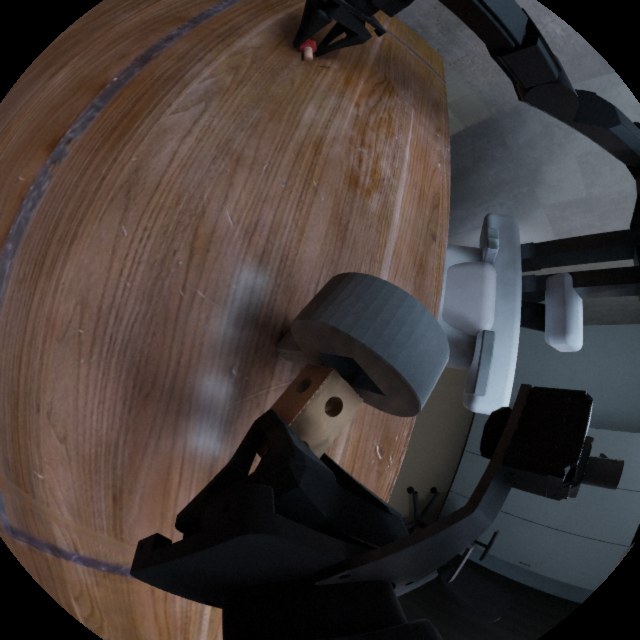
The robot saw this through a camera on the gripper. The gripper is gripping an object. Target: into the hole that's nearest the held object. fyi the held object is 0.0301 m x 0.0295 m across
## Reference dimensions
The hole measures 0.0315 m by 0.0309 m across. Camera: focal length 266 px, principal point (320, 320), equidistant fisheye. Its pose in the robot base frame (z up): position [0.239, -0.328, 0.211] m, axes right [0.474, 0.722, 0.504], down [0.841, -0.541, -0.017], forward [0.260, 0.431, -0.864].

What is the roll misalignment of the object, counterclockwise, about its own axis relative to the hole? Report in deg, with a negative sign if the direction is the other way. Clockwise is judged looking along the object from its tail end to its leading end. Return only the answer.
1
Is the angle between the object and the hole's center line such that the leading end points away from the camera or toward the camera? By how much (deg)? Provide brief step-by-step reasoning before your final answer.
If it were straight, the object would be seen about 77° from end-on
It's seen about 76° from end-on
Its tail end leans 77 - 76 = 1° toward the camera, so its leading end points away from the camera
Answer: Away, 1°
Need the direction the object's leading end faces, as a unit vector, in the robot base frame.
[-0.20, 0.98, -0.01]
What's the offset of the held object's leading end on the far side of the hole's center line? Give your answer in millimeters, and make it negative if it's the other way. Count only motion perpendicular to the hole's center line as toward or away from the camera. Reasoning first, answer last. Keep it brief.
Leading end at (335, 380), hole at (351, 373)
Gap along the axis ≈ 3.0 mm
Pushed straight in, it lands at (338, 377)
Its miss has a component of 10.1 px away from the camera
Scale that way ≈ 0.47 px/mm
Offset = 10.1 / 0.47 = 21.5 mm
Answer: 21.5
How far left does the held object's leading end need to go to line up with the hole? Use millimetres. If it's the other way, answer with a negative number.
-4.7
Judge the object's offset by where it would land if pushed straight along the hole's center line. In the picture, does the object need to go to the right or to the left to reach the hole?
It needs to go to the right.
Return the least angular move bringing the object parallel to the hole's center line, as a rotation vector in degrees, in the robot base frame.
[1, 0, 1]
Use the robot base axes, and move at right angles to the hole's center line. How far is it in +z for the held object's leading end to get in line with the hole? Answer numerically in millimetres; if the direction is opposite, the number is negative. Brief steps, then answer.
Move right ≈ 4.7 mm, along [0.81, 0.18, 0.56]
Move away from the camera ≈ -21.6 mm, along [0.55, 0.12, -0.83]
z: 4.7 × 0.56 + -21.6 × -0.83 = 20.6 mm
Answer: 20.6
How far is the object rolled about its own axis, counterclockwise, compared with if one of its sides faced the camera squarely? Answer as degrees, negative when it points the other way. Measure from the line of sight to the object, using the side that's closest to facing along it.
-33
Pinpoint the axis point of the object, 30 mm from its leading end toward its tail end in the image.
(304, 420)
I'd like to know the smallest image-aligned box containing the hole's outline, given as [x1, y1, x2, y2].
[317, 352, 386, 396]
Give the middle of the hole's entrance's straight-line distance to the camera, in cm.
14.1 cm
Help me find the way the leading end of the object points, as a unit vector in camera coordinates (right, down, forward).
[0.61, -0.70, 0.38]
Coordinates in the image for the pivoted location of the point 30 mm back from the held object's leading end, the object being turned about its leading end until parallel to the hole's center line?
(304, 420)
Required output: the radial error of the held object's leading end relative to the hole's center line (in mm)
22.1 mm
